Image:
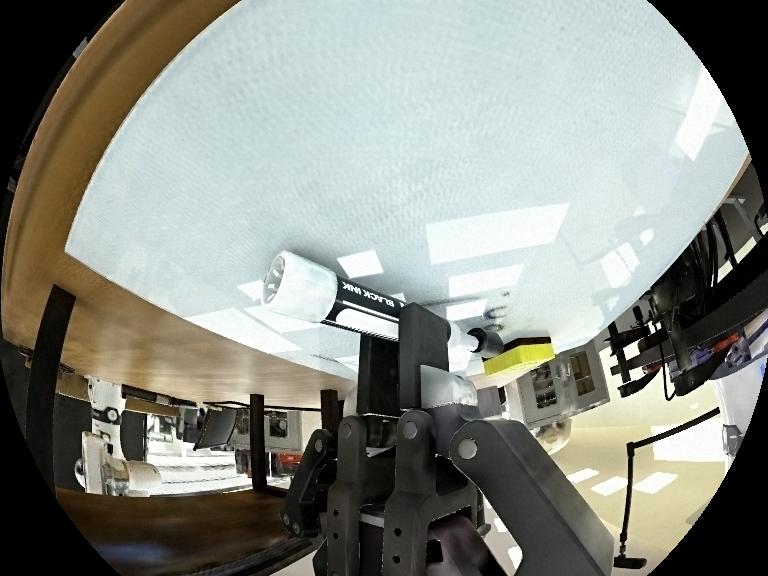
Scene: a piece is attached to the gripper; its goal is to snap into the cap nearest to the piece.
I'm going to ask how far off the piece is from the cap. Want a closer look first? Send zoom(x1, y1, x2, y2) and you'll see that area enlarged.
zoom(420, 290, 520, 390)
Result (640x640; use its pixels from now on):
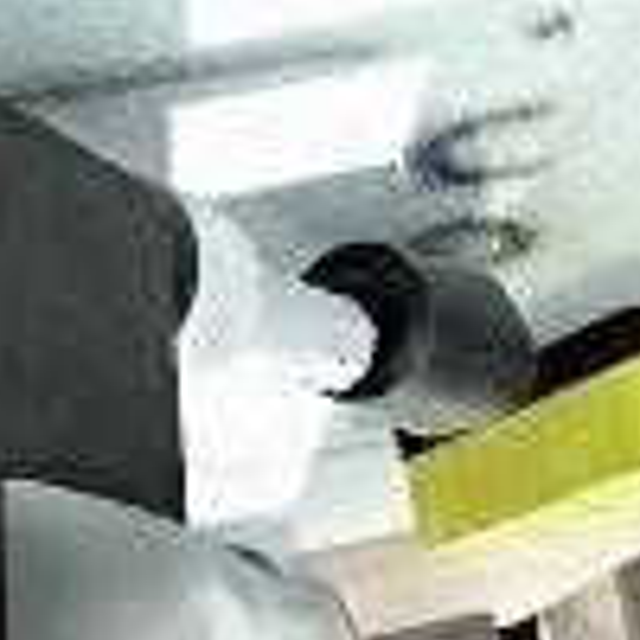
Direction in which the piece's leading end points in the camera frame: [0.70, 0.30, 0.65]
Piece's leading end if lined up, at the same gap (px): x=343, y=316
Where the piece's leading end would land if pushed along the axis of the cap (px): x=345, y=348
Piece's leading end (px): x=332, y=344
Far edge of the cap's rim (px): x=311, y=307

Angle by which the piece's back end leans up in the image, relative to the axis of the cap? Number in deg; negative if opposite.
0
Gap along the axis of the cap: 3.0 mm
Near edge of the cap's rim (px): x=403, y=335

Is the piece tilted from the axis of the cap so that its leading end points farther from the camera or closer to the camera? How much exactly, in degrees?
Closer, 1 deg
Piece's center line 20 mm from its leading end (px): x=226, y=312
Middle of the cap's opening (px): x=356, y=321
